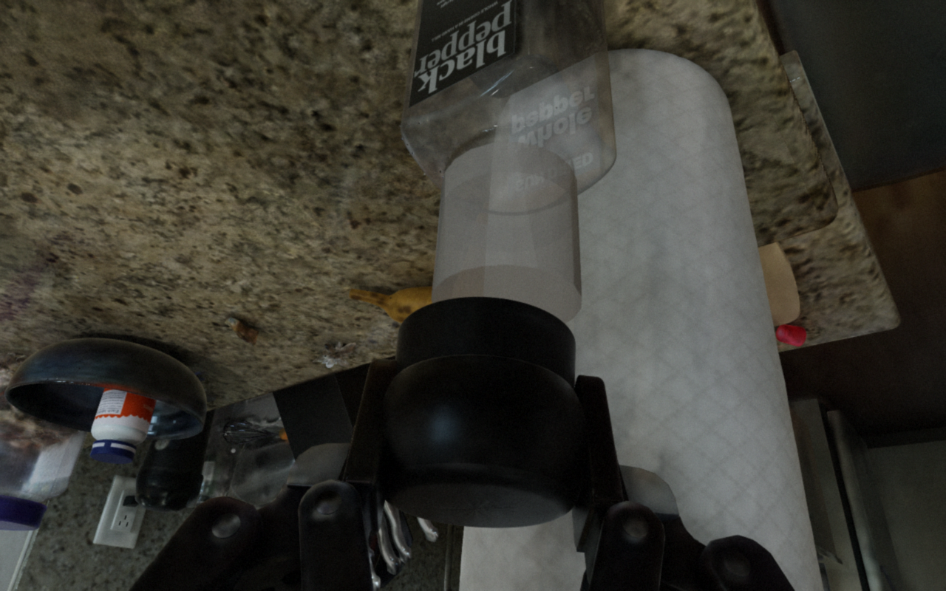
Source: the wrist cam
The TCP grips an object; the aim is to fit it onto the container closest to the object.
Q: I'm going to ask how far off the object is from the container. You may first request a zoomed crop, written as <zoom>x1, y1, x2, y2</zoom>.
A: <zoom>330, 200, 710, 580</zoom>
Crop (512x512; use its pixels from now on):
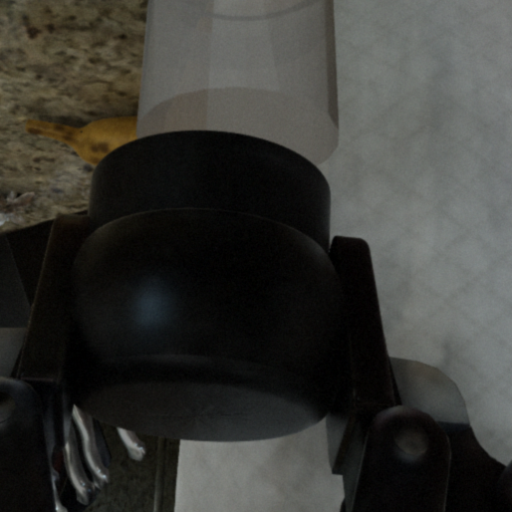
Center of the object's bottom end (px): (210, 194)
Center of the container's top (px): (236, 140)
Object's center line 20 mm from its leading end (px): (203, 288)
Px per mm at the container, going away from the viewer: 2.3
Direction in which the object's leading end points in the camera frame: [0.07, -0.84, 0.55]
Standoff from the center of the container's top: 13 mm
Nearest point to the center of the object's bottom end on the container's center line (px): (235, 195)
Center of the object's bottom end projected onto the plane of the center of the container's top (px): (212, 139)

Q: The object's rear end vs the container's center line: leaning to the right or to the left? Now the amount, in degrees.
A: 1 deg left

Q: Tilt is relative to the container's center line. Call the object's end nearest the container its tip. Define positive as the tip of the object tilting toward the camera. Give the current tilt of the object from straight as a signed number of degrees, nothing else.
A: -4

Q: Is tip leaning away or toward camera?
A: away

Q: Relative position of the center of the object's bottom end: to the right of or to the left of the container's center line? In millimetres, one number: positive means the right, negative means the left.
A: -5
